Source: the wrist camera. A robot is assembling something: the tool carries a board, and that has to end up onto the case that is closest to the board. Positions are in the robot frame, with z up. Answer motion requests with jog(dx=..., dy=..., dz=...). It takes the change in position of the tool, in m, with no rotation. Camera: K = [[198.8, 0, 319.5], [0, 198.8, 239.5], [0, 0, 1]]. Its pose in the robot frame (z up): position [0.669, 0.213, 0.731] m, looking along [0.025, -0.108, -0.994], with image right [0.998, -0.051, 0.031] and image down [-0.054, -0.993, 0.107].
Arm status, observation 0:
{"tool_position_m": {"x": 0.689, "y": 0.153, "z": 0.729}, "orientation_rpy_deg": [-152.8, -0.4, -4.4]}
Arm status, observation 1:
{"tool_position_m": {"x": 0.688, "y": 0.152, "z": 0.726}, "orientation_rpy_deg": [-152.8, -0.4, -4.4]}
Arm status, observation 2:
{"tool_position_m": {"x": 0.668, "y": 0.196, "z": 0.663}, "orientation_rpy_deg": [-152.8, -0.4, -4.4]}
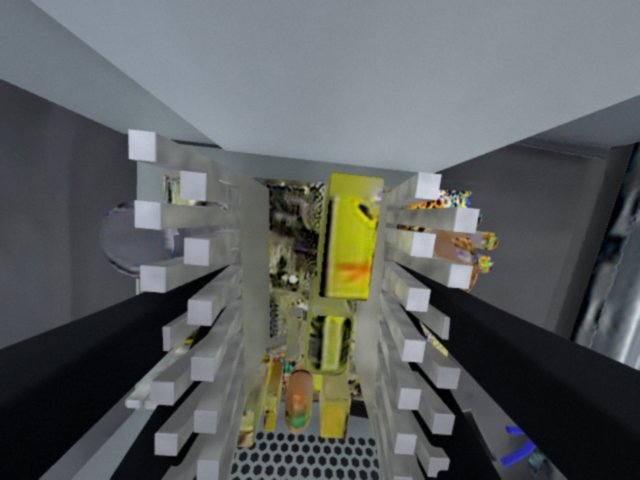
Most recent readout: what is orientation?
[-152.8, -0.4, -4.4]
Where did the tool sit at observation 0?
{"x": 0.689, "y": 0.153, "z": 0.729}
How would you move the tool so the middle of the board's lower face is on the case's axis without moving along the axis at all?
jog(dx=-0.019, dy=0.000, dz=0.000)
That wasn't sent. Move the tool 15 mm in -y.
jog(dx=0.000, dy=-0.015, dz=0.000)
